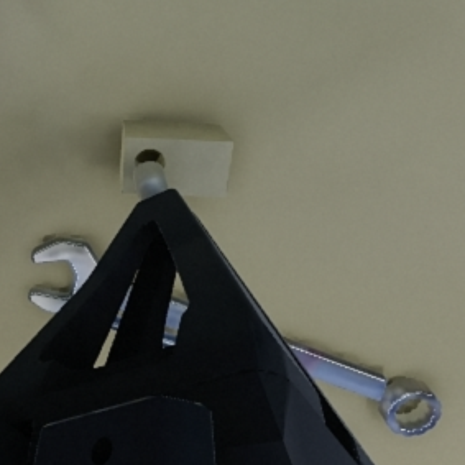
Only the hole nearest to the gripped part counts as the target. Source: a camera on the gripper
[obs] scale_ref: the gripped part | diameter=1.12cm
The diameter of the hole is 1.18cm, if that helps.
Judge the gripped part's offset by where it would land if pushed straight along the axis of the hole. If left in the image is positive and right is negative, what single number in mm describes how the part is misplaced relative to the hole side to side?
+1.1 mm

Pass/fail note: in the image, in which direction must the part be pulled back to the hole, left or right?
Right

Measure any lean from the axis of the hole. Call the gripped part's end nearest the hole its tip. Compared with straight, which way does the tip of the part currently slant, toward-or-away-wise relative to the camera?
Toward the camera

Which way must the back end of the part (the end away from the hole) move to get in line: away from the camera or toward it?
Toward it

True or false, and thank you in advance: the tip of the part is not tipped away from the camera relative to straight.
True
